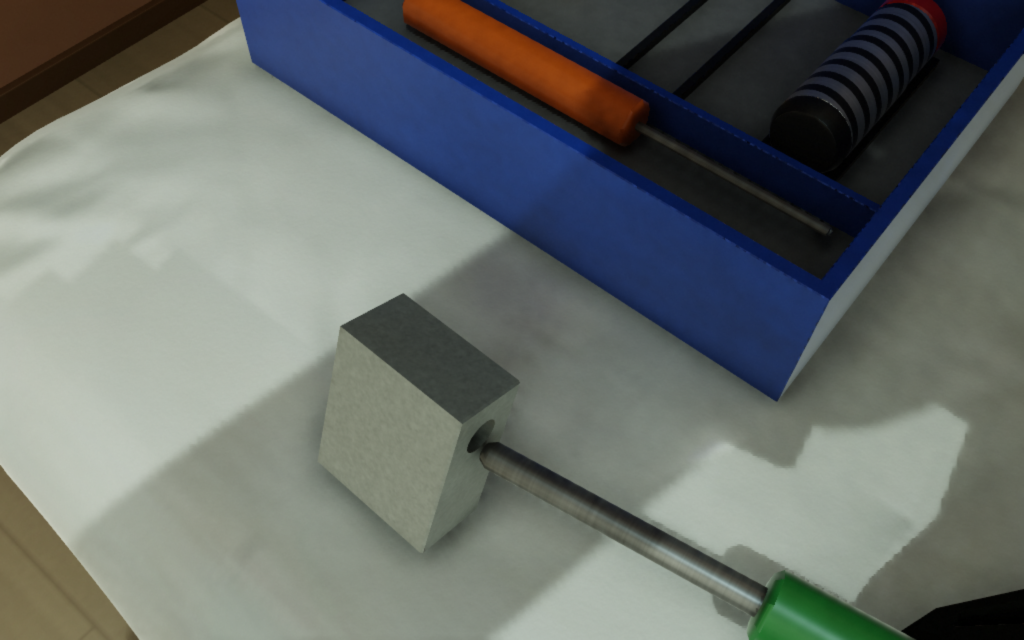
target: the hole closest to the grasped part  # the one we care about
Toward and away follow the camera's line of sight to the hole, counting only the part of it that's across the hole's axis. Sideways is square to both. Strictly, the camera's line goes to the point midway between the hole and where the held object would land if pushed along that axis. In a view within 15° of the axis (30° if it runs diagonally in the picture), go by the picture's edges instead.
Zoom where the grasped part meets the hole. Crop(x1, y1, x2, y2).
crop(420, 370, 640, 590)
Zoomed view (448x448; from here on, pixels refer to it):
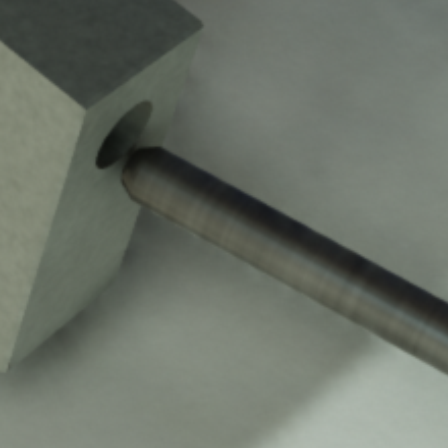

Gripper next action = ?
Tilt the grasped part's tail end 10° down in the image and 5° towards the camera, pivoting on its leading end. Shift the grasped part 1.9 mm up in the image and 5.2 mm towards the camera. Then slide it straight in.

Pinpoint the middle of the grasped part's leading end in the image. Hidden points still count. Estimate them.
(129, 164)

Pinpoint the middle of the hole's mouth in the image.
(124, 134)

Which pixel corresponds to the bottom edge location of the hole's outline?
(97, 168)

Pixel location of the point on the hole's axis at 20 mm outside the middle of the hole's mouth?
(283, 262)

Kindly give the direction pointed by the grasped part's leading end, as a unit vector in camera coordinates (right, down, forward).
[-0.86, -0.43, 0.26]

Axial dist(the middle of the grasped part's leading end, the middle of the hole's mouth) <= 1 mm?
yes

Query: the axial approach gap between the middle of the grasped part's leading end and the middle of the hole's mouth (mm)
0.5

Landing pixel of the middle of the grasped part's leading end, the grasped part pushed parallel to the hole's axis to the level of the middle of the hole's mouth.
(125, 160)
